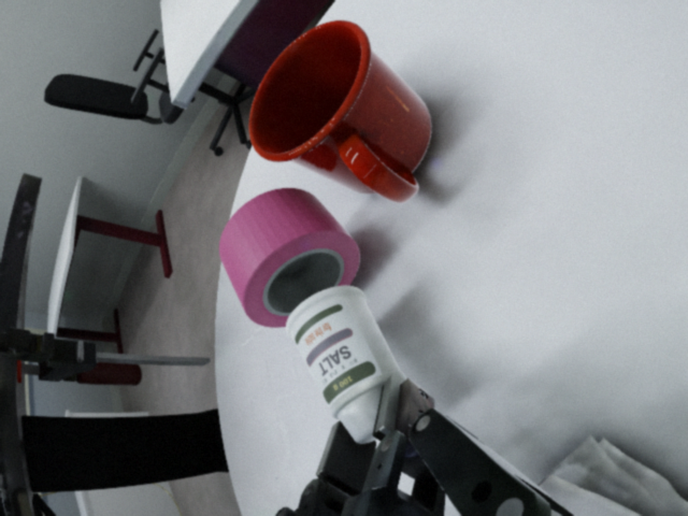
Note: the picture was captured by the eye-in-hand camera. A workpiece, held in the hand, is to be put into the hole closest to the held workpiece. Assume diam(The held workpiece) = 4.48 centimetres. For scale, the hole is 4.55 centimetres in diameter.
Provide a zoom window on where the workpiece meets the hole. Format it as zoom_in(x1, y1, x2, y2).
zoom_in(210, 240, 430, 460)
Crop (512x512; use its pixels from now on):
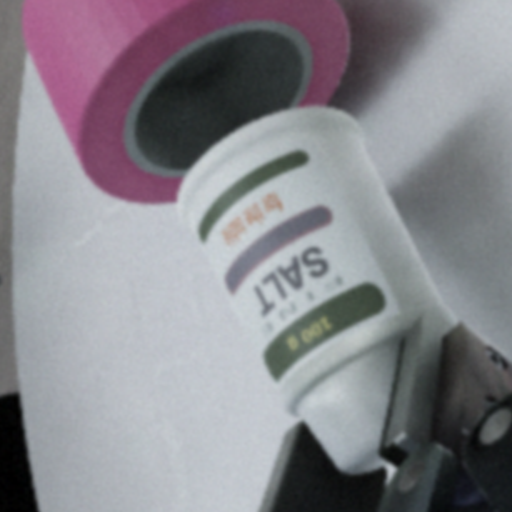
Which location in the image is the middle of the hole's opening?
(221, 104)
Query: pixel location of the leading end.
(268, 170)
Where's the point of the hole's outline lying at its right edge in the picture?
(300, 51)
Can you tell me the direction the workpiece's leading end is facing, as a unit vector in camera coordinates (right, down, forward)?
[-0.43, -0.70, 0.57]
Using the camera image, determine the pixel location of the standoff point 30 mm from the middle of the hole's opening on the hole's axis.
(284, 196)
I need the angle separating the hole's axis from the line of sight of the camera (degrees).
55
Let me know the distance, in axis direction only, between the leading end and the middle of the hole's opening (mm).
22.7
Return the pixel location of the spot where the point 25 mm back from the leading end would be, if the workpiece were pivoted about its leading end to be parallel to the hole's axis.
(327, 255)
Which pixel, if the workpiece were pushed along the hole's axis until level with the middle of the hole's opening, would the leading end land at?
(222, 101)
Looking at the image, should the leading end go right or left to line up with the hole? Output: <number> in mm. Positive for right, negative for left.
-0.4
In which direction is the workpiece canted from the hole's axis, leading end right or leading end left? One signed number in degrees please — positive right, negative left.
6
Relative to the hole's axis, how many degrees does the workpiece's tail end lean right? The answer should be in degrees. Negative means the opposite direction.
-6
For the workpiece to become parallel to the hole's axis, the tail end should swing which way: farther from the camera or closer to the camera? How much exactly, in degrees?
1° closer
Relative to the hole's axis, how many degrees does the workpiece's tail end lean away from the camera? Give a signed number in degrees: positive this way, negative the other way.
1
